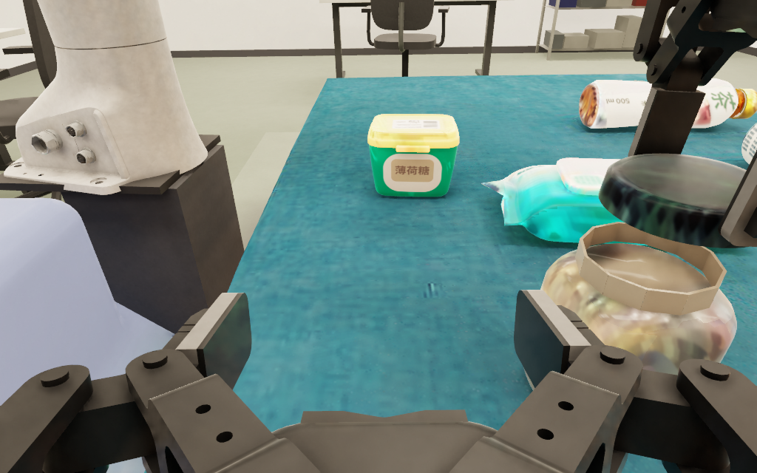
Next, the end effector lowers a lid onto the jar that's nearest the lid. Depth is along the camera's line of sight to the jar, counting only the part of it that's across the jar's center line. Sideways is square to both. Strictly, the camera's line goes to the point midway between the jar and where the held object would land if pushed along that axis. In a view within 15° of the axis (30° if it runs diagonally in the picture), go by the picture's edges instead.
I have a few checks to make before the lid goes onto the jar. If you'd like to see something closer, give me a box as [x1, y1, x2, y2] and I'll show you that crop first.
[427, 70, 757, 400]
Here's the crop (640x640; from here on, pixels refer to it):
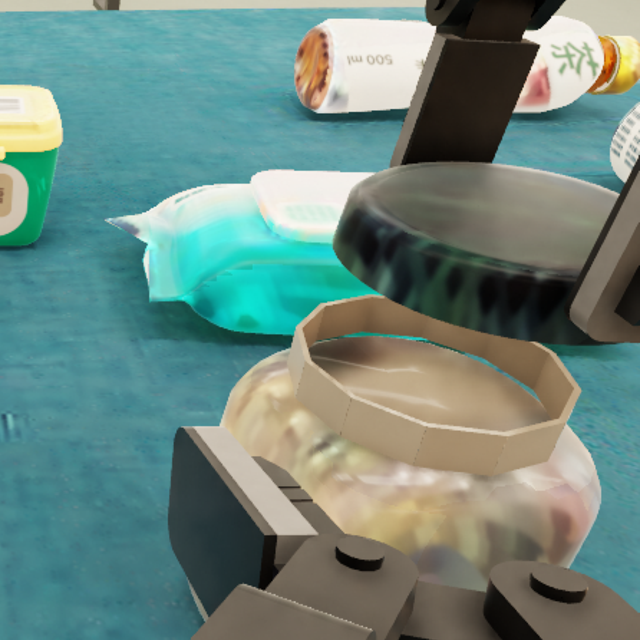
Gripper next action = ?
Shift the lid 5 mm to the left and 4 mm nearer to the camera. Then slide it straight on.
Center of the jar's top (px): [431, 356]
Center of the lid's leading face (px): [489, 268]
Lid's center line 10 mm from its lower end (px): [505, 229]
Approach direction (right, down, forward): [0.01, 0.85, 0.52]
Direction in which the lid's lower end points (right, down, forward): [-0.02, 0.85, 0.52]
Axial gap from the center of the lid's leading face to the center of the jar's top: 24 mm
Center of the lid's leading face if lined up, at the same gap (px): [461, 269]
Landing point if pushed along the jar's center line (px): [457, 355]
